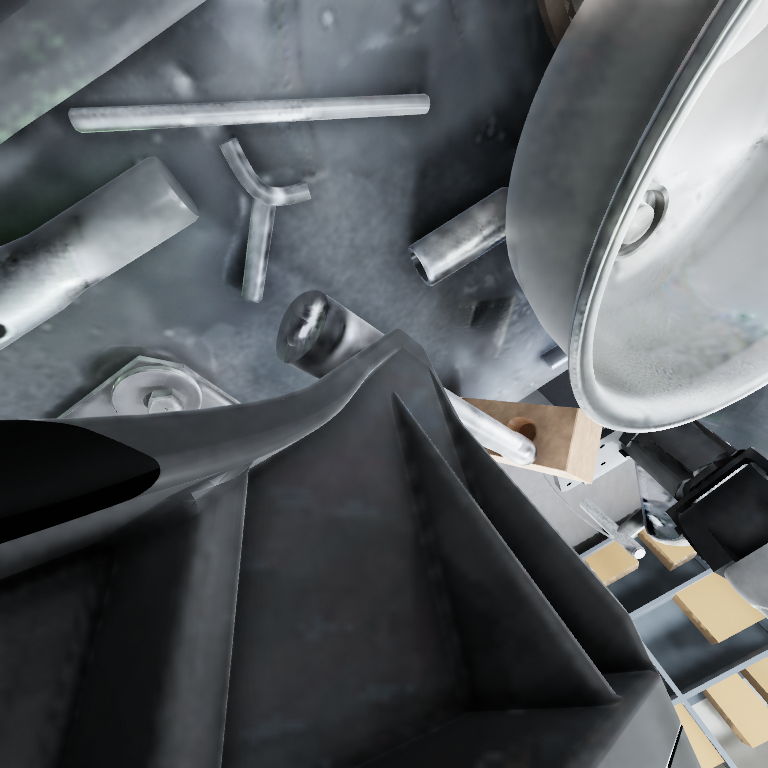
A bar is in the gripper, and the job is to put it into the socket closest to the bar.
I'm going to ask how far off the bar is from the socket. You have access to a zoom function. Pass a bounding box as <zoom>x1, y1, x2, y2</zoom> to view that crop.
<zoom>460, 410, 580, 530</zoom>
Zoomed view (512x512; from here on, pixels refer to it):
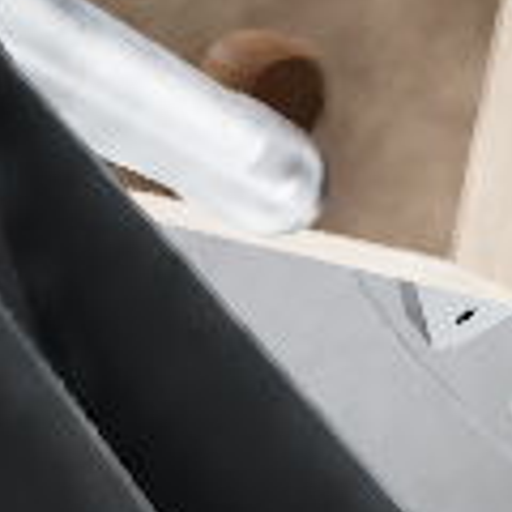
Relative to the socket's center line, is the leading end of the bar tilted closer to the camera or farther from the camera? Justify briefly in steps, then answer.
If it were straight, the bar would be seen about 28° from end-on
It's seen about 24° from end-on
Its tail end leans 28 - 24 = 4° closer to the camera, so its leading end points farther from the camera
=> Farther
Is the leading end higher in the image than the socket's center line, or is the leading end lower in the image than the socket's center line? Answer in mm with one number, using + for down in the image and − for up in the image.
8.1
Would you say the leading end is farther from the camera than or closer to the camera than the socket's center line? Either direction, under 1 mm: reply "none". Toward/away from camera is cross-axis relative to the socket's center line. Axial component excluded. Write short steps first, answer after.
Leading end at (266, 174), socket at (258, 89)
Gap along the axis ≈ 2.9 mm
Pushed straight in, it lands at (278, 180)
Its miss has a component of 60.6 px closer to the camera
Scale that way ≈ 8.35 px/mm
Offset = 60.6 / 8.35 = 7.3 mm
=> Closer
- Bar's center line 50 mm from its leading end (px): (53, 53)
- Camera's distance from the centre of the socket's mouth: 19.2 cm
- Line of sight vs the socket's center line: 30 degrees
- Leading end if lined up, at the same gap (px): (246, 83)
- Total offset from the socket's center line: 10.9 mm
